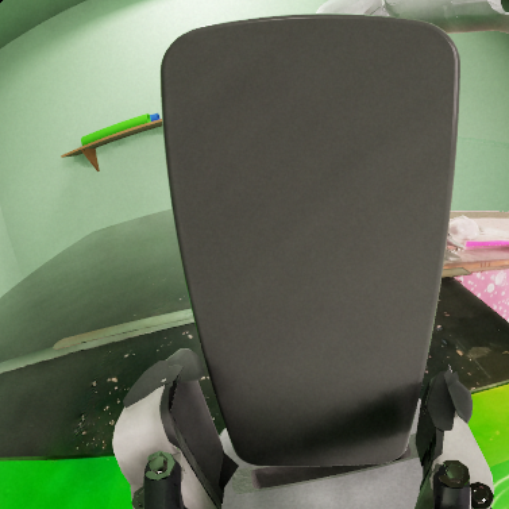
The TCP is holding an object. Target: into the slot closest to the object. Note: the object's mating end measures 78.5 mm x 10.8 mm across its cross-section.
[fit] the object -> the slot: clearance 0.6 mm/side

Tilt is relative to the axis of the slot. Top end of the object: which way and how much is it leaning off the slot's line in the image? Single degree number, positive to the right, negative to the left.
3°
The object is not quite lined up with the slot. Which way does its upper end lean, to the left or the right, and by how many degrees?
To the right, 3°
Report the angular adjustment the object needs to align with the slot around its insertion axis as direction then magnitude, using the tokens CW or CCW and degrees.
CCW 10
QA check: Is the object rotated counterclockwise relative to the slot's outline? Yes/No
No
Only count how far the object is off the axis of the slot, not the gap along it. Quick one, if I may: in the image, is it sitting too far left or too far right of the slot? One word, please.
left
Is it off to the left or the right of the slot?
left
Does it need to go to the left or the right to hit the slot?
right
